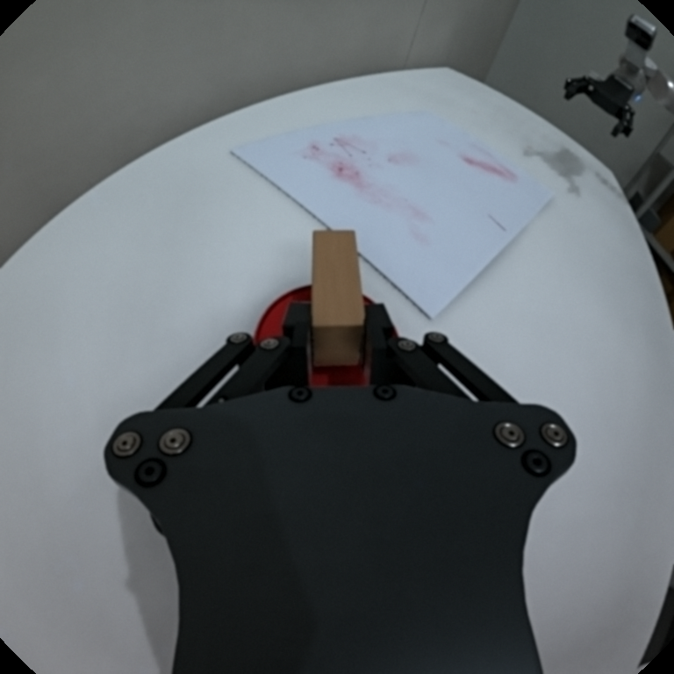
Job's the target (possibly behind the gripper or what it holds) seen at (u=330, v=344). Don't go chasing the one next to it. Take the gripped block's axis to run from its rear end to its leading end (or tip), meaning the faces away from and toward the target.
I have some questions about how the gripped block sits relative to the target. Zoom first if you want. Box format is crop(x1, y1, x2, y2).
crop(160, 180, 490, 510)
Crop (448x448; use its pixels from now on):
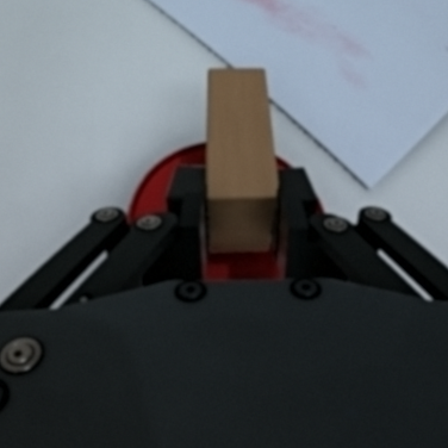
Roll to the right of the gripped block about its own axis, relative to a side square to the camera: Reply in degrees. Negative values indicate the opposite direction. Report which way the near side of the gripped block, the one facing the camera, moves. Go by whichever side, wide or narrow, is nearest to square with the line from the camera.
4
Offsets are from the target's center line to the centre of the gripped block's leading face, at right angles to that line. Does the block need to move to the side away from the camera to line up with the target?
No
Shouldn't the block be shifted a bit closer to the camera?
Yes
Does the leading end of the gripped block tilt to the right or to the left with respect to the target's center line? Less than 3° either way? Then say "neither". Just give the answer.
right
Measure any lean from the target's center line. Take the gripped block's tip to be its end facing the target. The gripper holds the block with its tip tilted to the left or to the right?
The tip is tilted to the right.
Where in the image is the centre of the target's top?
(231, 223)
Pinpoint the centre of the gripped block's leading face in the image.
(236, 187)
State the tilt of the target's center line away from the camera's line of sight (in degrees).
28
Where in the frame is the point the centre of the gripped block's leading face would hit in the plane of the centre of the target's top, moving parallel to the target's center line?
(235, 192)
